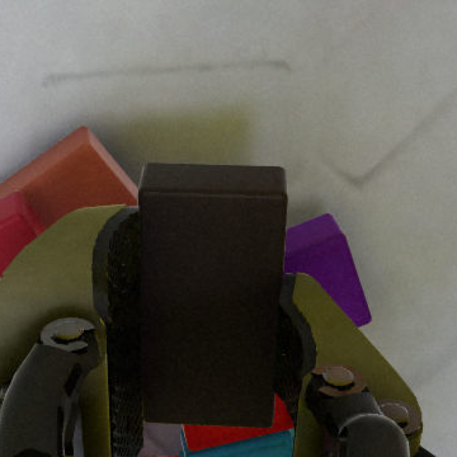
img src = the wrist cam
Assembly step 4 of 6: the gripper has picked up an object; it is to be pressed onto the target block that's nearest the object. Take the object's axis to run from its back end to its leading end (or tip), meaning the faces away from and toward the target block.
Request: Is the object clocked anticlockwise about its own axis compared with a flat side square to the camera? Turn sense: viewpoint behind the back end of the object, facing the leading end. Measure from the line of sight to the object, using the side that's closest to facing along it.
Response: Yes
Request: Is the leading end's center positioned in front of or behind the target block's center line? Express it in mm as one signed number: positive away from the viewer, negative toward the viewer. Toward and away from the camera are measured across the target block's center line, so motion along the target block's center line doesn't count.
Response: -24.6
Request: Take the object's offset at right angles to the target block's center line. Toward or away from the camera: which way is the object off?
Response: Toward the camera
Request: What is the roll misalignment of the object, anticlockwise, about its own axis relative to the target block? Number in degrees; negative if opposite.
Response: -9
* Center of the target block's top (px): (230, 349)
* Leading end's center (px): (211, 284)
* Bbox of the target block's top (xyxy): [148, 229, 301, 455]
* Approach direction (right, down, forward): [-0.15, -0.48, 0.86]
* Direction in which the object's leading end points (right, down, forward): [0.07, -0.50, 0.86]
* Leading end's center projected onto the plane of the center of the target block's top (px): (205, 266)
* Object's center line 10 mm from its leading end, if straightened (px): (220, 309)
